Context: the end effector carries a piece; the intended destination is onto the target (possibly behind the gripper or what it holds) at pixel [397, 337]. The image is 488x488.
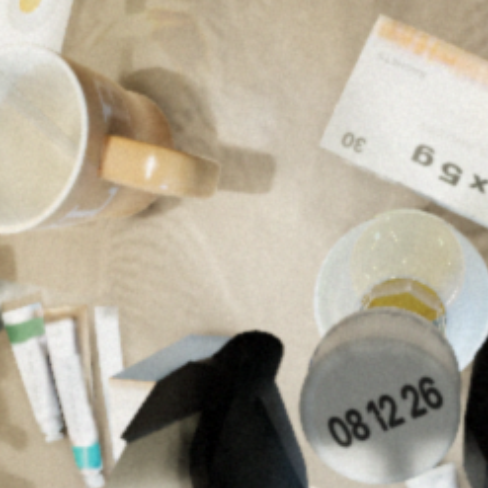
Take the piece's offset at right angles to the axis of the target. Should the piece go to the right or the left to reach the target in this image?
The right

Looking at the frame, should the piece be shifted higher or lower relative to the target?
Higher

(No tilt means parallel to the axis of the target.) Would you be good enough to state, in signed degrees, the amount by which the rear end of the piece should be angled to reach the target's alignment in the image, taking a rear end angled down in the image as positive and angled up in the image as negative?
-4°
